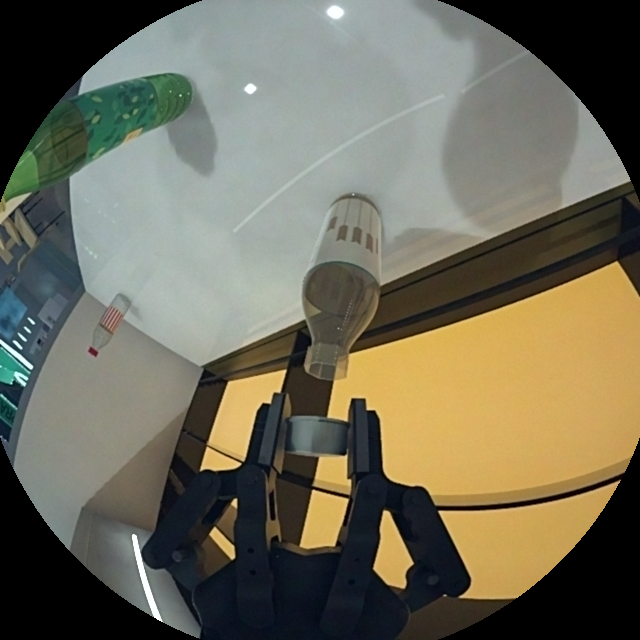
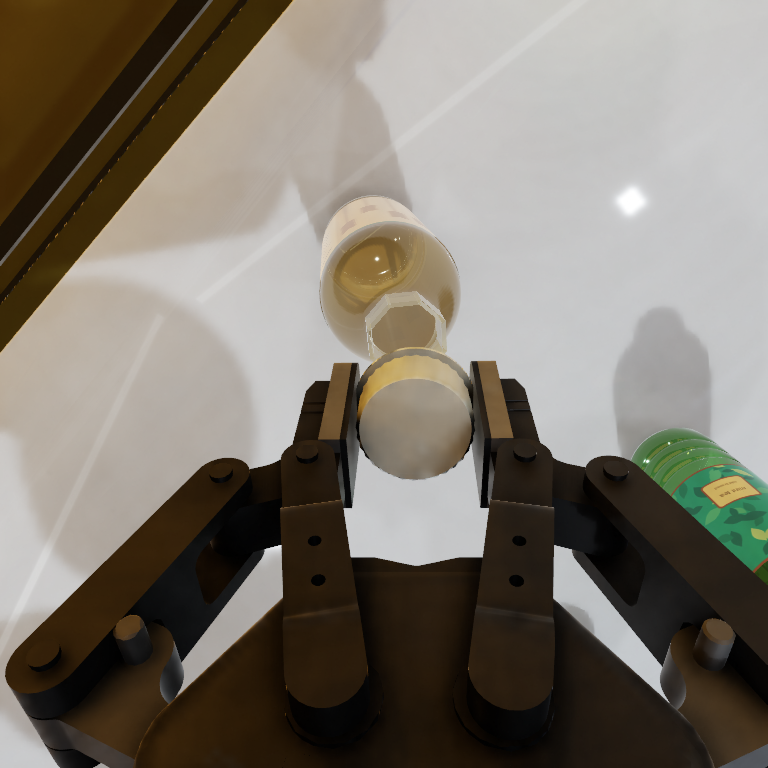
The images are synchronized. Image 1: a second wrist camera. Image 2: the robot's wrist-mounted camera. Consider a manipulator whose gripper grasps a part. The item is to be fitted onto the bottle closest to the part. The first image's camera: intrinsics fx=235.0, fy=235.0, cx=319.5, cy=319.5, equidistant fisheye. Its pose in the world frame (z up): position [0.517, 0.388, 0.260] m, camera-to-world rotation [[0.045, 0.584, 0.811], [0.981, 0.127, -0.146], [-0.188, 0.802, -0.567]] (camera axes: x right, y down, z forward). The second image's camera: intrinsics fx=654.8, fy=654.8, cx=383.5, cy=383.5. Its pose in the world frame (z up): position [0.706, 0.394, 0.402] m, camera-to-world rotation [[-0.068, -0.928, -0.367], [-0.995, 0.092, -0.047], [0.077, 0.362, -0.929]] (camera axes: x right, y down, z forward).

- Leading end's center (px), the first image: (317, 423)
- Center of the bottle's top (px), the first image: (325, 371)
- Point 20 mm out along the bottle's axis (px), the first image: (319, 404)
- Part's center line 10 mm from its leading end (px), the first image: (316, 442)
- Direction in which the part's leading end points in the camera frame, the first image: [0.07, -0.80, 0.59]
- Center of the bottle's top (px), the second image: (407, 339)
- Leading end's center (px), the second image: (414, 404)
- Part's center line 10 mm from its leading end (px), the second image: (415, 420)
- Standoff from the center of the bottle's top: 32 mm
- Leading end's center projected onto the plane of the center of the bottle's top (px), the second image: (402, 364)
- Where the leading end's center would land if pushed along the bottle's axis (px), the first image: (329, 366)

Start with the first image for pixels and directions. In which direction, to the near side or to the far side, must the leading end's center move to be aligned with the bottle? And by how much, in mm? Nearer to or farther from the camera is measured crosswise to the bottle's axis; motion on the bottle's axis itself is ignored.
8 mm to the far side

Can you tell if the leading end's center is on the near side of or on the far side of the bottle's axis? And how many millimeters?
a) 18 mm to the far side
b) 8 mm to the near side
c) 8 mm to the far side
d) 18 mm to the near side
b

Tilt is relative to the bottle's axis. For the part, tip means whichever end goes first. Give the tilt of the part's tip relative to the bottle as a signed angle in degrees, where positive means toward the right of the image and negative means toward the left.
-6.5°

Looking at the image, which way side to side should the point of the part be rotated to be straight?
Right
